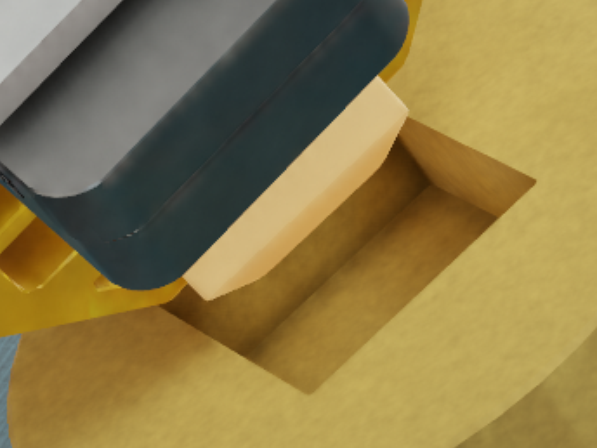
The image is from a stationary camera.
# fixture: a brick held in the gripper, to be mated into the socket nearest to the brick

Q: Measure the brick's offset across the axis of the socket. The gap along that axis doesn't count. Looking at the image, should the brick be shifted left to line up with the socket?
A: No
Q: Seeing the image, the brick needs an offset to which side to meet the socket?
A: The right
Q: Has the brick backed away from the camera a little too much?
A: Yes
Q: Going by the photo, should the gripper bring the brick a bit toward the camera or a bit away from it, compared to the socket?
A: A bit toward the camera, 10.0 mm.
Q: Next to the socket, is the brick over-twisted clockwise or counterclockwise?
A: clockwise
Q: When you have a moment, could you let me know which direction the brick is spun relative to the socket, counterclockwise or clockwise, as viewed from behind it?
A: Clockwise
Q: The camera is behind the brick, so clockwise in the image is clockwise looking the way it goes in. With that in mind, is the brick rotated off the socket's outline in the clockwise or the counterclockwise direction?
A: It's rotated off in the clockwise direction.
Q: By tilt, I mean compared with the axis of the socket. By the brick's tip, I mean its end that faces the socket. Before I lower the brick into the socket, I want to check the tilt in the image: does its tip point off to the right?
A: Yes
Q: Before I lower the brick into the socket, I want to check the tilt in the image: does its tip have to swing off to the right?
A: No
